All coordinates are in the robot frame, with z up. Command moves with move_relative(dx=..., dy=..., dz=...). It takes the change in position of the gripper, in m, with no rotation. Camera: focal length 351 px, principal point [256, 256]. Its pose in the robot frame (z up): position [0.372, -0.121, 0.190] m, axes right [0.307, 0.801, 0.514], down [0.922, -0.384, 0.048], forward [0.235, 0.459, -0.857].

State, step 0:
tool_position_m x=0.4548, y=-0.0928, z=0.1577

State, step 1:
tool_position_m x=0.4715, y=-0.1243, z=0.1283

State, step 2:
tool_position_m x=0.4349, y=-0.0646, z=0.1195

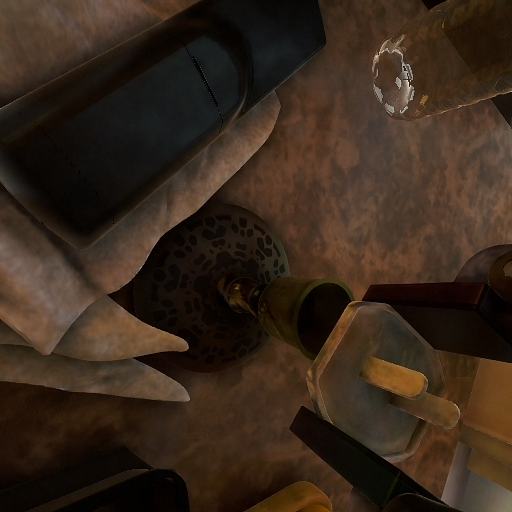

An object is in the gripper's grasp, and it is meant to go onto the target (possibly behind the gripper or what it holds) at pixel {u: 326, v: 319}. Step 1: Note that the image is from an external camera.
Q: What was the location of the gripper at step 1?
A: x=0.4715, y=-0.1243, z=0.1283

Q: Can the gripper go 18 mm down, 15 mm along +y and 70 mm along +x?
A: move_relative(dx=0.0700, dy=0.0150, dz=-0.0180)

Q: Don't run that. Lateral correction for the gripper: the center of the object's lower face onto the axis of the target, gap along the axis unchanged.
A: move_relative(dx=-0.0044, dy=0.0123, dz=0.0000)
